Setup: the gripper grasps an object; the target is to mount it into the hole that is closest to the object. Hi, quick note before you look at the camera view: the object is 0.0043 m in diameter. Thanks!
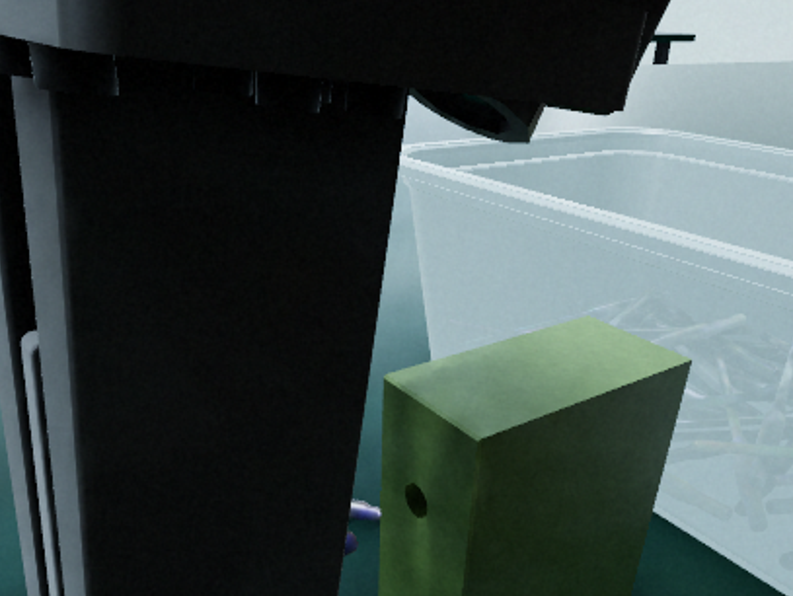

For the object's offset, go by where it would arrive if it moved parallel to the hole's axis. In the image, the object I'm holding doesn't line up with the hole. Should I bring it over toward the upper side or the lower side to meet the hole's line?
upper
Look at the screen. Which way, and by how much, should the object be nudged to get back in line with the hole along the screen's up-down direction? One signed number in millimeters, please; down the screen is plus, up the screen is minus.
-1.8 mm
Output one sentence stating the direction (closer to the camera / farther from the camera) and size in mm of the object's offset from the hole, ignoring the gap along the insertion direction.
The object is 0.9 mm farther from the camera.
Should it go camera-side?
Yes.
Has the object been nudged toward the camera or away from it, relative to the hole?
Away from it
